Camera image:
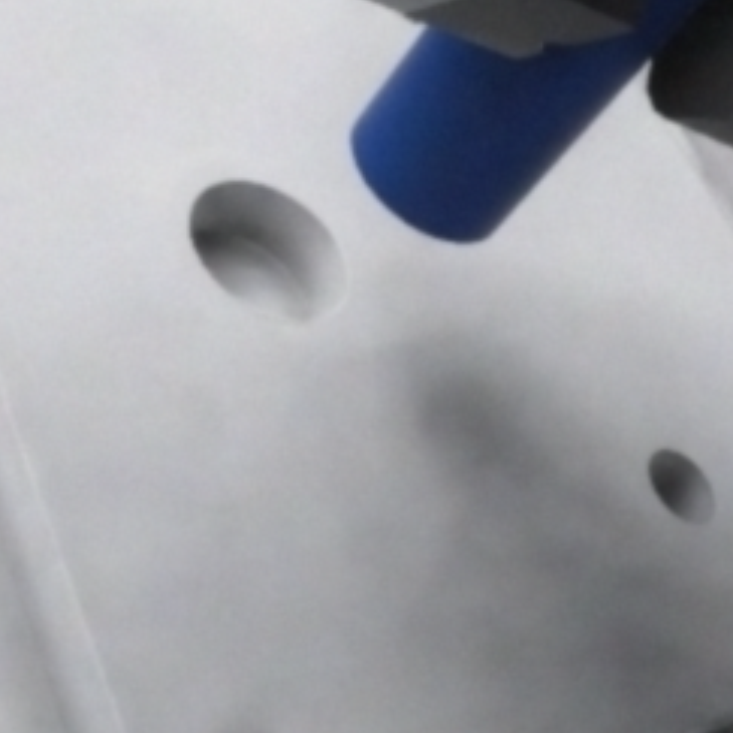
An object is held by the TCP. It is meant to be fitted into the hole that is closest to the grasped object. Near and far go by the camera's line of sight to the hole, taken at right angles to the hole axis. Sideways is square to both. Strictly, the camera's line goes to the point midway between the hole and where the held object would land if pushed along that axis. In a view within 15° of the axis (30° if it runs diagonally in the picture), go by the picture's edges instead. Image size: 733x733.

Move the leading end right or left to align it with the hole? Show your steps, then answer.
Leading end at (424, 177), hole at (272, 248)
Gap along the axis ≈ 16.9 mm
Pushed straight in, it lands at (331, 290)
Its miss has a component of 72.4 px right
Scale that way ≈ 10.55 px/mm
Offset = 72.4 / 10.55 = 6.9 mm
Answer: left
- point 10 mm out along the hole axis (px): (323, 181)
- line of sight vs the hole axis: 50 deg
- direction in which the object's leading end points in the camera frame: [-0.53, 0.59, 0.61]
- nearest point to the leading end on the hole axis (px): (361, 130)
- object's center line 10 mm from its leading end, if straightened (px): (487, 100)
